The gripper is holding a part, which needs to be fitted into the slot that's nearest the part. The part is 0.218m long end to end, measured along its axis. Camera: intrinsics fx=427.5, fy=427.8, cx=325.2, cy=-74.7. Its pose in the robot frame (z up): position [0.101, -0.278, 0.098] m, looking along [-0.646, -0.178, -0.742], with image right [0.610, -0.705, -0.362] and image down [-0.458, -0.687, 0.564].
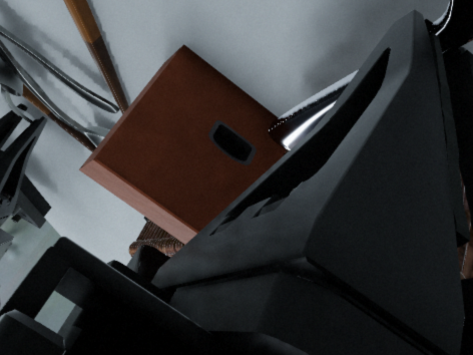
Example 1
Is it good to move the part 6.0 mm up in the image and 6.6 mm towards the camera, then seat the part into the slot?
Not yet. Swing the part's tail end 7 degrees down in the image, pivoting on its leading end. Then make that move, and push it straight in.
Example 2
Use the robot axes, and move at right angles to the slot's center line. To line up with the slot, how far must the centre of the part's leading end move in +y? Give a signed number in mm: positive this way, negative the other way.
8.8
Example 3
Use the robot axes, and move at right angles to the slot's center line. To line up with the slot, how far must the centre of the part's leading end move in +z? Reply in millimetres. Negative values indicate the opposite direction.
1.1
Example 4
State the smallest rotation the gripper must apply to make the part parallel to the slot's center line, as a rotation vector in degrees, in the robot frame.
[0, -4, -6]
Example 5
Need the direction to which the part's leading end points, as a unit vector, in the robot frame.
[-0.98, -0.16, 0.07]
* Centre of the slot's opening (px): (232,143)
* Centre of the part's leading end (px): (279,141)
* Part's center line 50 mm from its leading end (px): (341,100)
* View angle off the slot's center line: 25 degrees
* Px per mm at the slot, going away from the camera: 2.1
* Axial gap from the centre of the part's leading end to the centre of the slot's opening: 30.1 mm
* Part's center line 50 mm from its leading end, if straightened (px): (349,116)
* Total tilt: 7 degrees
